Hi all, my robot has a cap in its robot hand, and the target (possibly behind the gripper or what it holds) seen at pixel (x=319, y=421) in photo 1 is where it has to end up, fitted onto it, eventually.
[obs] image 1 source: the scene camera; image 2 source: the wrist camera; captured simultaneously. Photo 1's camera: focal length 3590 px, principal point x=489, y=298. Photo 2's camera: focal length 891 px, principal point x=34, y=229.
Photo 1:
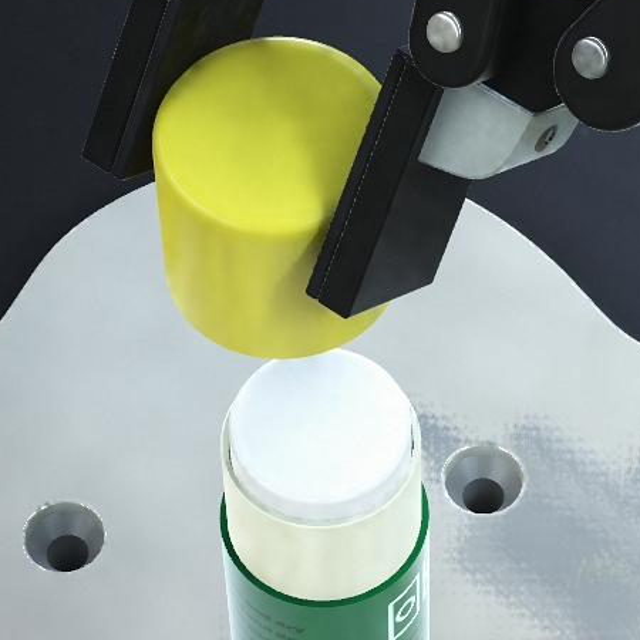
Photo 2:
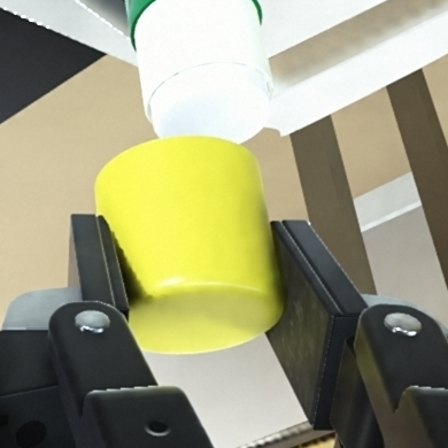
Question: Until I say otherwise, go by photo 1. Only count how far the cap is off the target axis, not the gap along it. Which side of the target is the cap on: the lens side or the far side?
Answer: the far side
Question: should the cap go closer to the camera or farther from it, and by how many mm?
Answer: closer to the camera, 13.2 mm
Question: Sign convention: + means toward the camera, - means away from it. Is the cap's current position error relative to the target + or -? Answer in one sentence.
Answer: The error is -.
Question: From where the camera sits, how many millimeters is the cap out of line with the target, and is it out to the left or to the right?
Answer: 3.5 mm, to the left
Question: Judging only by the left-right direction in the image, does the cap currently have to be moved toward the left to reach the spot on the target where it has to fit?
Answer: No
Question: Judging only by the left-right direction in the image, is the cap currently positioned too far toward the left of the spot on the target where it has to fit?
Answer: Yes
